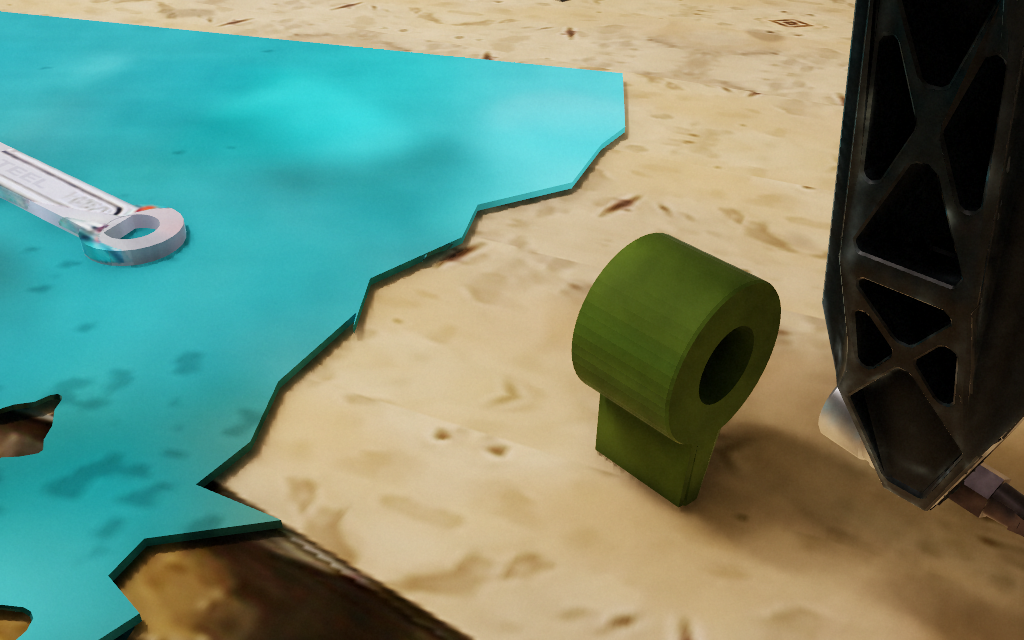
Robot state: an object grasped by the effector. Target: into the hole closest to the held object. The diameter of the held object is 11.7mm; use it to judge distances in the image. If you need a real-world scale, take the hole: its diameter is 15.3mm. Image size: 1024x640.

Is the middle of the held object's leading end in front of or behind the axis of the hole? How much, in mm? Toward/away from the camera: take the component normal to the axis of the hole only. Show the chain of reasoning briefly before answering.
Leading end at (840,400), hole at (727,365)
Gap along the axis ≈ 20.8 mm
Pushed straight in, it lands at (731,341)
Its miss has a component of 7.9 px toward the viewer
Scale that way ≈ 2.45 px/mm
Offset = 7.9 / 2.45 = 3.2 mm
So: In front, 3.2 mm

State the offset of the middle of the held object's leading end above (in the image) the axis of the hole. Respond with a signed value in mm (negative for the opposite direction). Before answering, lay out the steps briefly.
Leading end at (840,400), hole at (727,365)
Gap along the axis ≈ 20.8 mm
Pushed straight in, it lands at (731,341)
Its miss has a component of 23.0 px toward the top of the picture
Scale that way ≈ 5.85 px/mm
Offset = 23.0 / 5.85 = 3.9 mm
So: 3.9

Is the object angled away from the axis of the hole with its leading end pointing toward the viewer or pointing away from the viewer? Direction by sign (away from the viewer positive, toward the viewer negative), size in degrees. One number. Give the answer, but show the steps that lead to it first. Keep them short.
If it were straight, the object would be seen about 73° from end-on
It's seen about 70° from end-on
Its tail end leans 73 - 70 = 3° toward the viewer, so its leading end points away from the viewer
So: 3

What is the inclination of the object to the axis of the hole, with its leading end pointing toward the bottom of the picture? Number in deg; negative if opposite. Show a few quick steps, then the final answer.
Leading end at (840,400)
20 mm back along its center line: (958,475)
If it were straight, that would be at (965,467)
The difference has a component of 9.9 px toward the bottom of the picture
At about 7.01 px/mm, that's 9.9 / 7.01 = 1.4 mm
Its tail end leans asin(1.4 / 20) = 4° that way, so its leading end points toward the top of the picture
So: -4
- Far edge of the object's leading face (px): (852,407)
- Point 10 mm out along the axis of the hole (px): (776,393)
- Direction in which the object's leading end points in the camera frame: [-0.62, -0.48, 0.62]
